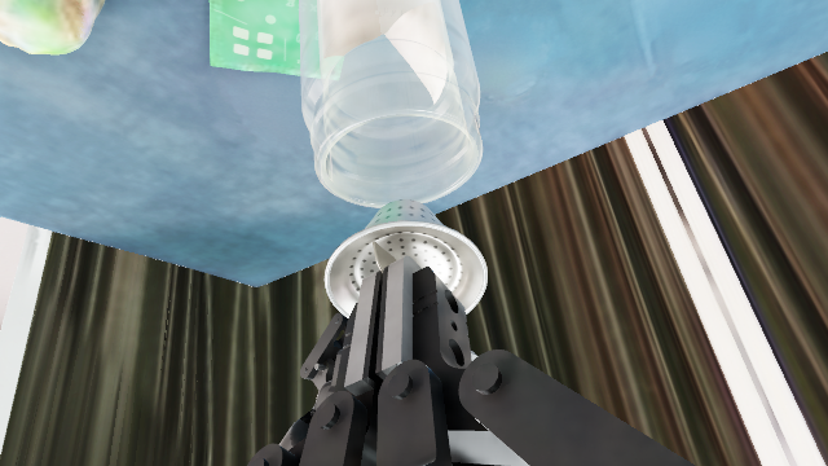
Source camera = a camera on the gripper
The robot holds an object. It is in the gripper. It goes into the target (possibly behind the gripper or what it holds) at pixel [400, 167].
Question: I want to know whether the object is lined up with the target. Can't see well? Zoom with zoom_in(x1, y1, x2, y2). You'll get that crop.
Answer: zoom_in(280, 20, 540, 280)
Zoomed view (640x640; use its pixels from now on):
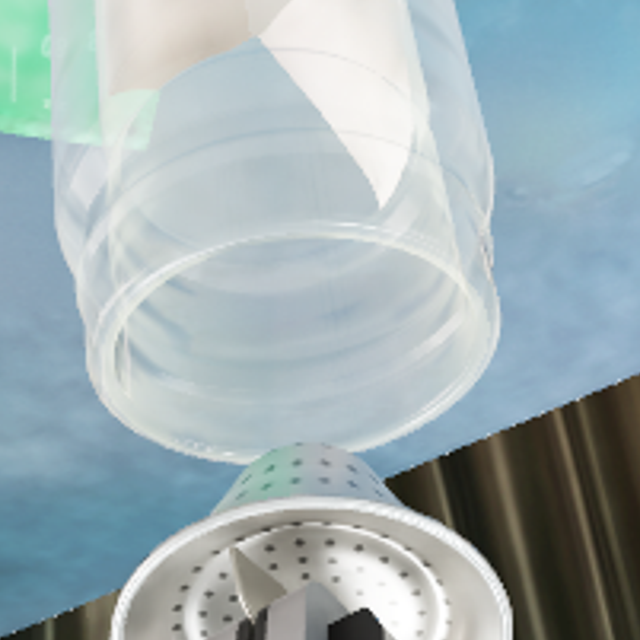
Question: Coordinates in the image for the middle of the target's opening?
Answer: (297, 363)
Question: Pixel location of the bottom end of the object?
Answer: (307, 502)
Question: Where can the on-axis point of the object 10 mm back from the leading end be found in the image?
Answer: (309, 552)
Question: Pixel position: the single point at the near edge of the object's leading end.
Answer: (301, 439)
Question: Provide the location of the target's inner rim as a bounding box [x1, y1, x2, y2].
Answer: [112, 240, 477, 457]
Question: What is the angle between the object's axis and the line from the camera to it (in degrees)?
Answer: 40
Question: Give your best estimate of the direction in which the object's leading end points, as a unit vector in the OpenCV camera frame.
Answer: [-0.04, -0.66, 0.75]
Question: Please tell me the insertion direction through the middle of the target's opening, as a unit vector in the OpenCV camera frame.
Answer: [-0.12, -0.89, 0.45]
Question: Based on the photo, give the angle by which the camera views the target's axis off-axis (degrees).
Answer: 55
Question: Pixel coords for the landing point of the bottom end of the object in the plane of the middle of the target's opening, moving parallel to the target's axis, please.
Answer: (293, 394)
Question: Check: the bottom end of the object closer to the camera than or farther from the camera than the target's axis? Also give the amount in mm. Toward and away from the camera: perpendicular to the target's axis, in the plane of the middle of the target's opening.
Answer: 7 mm farther
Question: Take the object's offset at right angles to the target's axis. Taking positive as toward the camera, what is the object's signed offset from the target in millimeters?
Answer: -7 mm
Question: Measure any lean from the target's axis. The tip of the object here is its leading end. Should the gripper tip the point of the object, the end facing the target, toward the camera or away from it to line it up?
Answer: Toward the camera
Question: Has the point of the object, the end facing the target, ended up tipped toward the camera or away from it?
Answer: Away from it
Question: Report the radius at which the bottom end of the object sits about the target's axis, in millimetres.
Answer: 7
